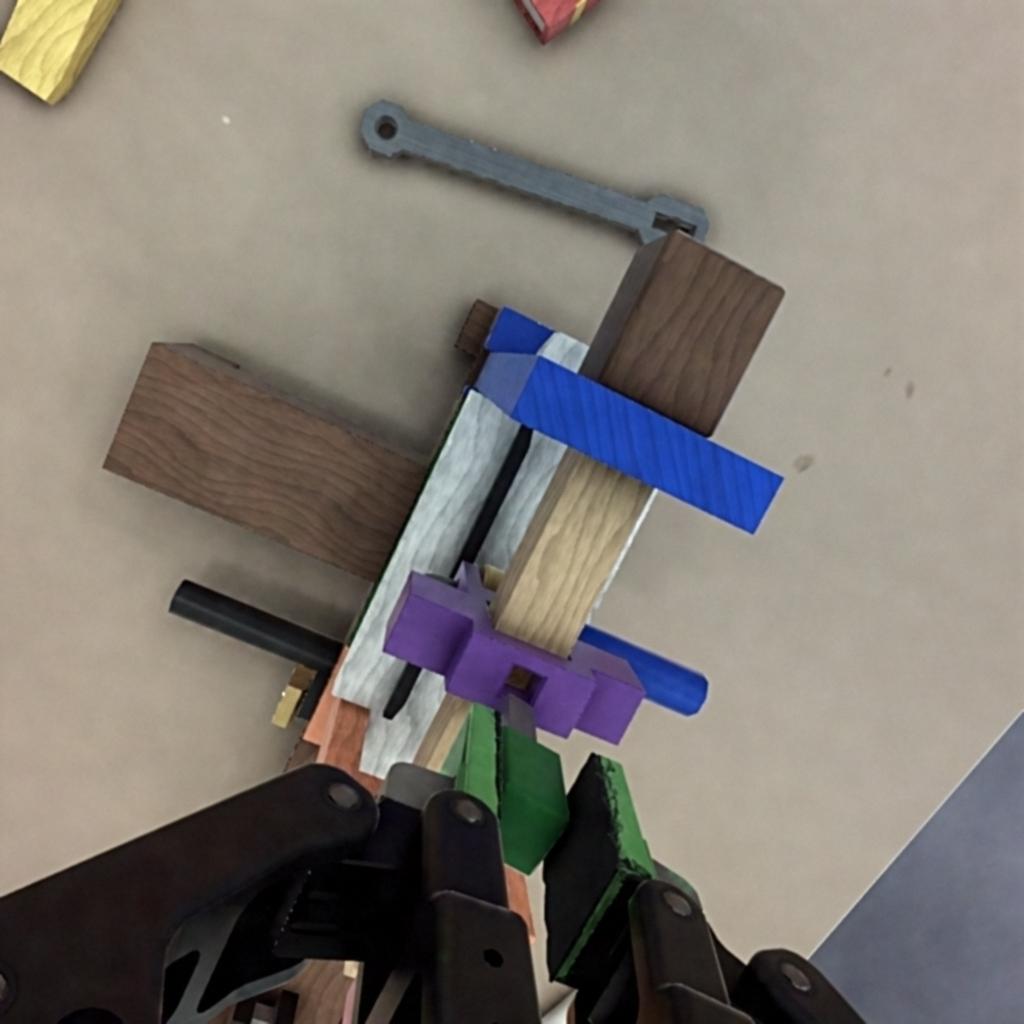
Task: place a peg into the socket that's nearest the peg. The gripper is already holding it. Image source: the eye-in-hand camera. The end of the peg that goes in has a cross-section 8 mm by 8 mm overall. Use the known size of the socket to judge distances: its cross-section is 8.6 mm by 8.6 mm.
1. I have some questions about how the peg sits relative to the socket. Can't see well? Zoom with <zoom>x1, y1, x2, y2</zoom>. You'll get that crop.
<zoom>460, 650, 620, 810</zoom>
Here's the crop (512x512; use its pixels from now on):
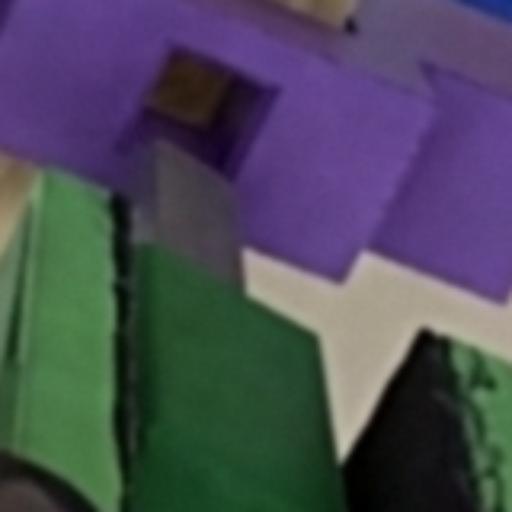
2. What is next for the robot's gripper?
Tilt the peg's rear end 5° right, pivoting on its leading end. Twist it 7° counterclockwise, as seen from its rear end. Move the peg 3.5 mm right and 2.7 mm closer to the camera. Then slide it straight in.
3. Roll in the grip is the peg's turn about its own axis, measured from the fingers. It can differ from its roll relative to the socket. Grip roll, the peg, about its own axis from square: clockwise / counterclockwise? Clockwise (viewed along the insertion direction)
clockwise
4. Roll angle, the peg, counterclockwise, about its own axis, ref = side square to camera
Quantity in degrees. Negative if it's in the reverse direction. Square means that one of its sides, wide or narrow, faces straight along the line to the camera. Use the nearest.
-34
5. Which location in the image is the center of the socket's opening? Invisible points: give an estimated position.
(197, 118)
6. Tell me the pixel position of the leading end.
(168, 176)
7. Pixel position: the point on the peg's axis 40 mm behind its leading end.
(179, 469)
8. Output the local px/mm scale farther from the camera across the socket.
11.3
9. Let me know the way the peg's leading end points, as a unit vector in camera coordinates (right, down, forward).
[-0.02, -0.22, 0.97]
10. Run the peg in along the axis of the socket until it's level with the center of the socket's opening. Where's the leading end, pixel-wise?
(163, 158)
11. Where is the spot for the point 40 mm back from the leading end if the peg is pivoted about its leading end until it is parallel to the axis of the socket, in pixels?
(233, 458)
